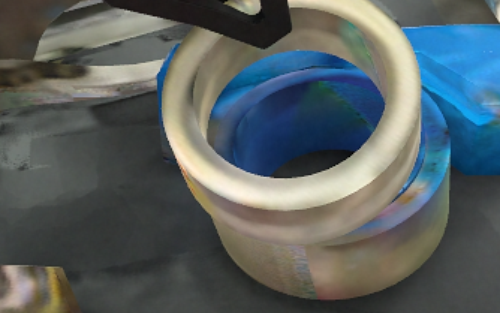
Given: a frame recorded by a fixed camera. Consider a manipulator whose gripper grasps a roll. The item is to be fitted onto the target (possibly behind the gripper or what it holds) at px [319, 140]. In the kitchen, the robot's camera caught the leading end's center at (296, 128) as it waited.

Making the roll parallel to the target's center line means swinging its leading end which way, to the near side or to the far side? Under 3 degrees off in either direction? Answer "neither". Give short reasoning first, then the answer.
Leading end at (296, 128)
20 mm back along its center line: (290, 100)
If it were straight, that would be at (293, 95)
The difference has a component of 4.6 px to the near side
At about 2.07 px/mm, that's 4.6 / 2.07 = 2.2 mm
Its rear end leans asin(2.2 / 20) = 6° that way, so its leading end points to the far side
Final answer: Near side
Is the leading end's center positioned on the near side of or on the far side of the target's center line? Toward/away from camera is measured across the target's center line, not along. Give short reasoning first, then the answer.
Leading end at (296, 128), target at (319, 140)
Gap along the axis ≈ 23.5 mm
Pushed straight on, it lands at (300, 163)
Its miss has a component of 21.5 px to the near side
Scale that way ≈ 1.93 px/mm
Offset = 21.5 / 1.93 = 11.1 mm
Final answer: Near side
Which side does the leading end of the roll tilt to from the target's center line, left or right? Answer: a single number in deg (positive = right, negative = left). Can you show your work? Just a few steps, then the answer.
Leading end at (296, 128)
20 mm back along its center line: (290, 100)
If it were straight, that would be at (293, 95)
The difference has a component of 3.5 px left
At about 2.69 px/mm, that's 3.5 / 2.69 = 1.3 mm
Its rear end leans asin(1.3 / 20) = 4° that way, so its leading end points right
Final answer: 4
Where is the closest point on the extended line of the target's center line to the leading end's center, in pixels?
(317, 104)
